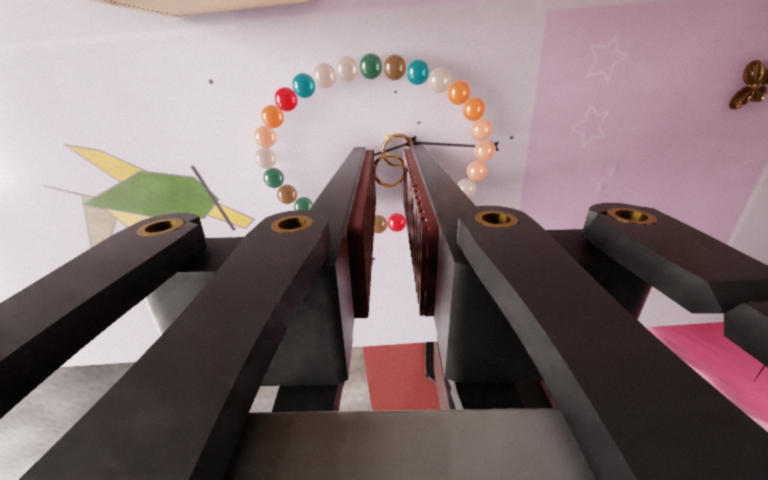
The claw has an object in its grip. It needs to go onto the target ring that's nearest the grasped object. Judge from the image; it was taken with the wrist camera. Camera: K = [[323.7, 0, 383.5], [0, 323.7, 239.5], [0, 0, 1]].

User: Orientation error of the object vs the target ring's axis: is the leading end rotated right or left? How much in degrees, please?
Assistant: Unclear from this view: probably between 23 degrees left and 7 degrees right. I'd look again from closer, or from another side.
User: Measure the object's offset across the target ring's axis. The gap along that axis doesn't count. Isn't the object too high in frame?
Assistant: No
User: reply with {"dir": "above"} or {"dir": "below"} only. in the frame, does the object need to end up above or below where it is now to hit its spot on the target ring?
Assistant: {"dir": "above"}
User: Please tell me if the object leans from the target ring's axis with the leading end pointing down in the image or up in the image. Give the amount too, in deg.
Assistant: Hard to tell from this view: probably between 11 degrees up and 18 degrees down. A closer look or another angle would help.
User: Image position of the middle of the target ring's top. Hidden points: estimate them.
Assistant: (397, 150)
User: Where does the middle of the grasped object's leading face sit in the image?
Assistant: (390, 169)
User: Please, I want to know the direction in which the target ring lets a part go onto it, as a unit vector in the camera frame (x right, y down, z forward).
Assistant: [-0.01, -0.48, 0.88]
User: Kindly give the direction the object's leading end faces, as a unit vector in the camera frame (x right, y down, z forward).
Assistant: [0.00, -0.46, 0.89]
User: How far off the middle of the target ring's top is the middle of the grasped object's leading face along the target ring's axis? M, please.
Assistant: Hard to tell when looking along the axis: about 0.0000 to 0.0090 m. A side view would settle it.
